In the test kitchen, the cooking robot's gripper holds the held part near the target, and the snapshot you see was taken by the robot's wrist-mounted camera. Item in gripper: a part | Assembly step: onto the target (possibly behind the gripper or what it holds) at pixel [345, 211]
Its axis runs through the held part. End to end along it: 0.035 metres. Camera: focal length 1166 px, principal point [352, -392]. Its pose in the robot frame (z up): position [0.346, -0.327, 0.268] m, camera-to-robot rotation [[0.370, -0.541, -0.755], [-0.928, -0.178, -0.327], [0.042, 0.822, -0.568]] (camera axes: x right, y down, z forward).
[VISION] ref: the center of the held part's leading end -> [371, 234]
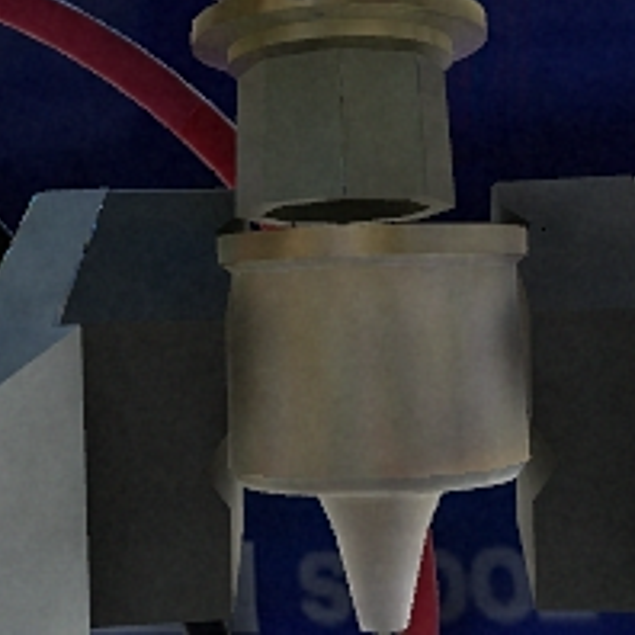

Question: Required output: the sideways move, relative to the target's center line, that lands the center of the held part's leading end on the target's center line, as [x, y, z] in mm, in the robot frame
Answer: [1.1, 2.2, 0.0]

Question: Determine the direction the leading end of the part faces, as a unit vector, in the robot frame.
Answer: [0.06, 0.01, -1.00]

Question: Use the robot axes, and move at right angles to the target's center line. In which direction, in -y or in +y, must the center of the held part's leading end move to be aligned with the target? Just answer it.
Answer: +y

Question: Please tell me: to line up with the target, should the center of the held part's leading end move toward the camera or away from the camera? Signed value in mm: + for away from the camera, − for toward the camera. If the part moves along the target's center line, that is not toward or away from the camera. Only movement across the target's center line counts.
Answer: -1.9

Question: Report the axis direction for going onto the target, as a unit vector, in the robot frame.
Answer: [0.00, 0.00, -1.00]

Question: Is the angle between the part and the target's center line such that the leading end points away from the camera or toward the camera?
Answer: Toward
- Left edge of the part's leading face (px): [217, 239]
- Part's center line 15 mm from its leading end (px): [380, 531]
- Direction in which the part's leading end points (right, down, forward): [-0.03, -0.86, 0.52]
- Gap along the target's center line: 1.1 mm
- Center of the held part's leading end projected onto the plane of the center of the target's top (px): [370, 214]
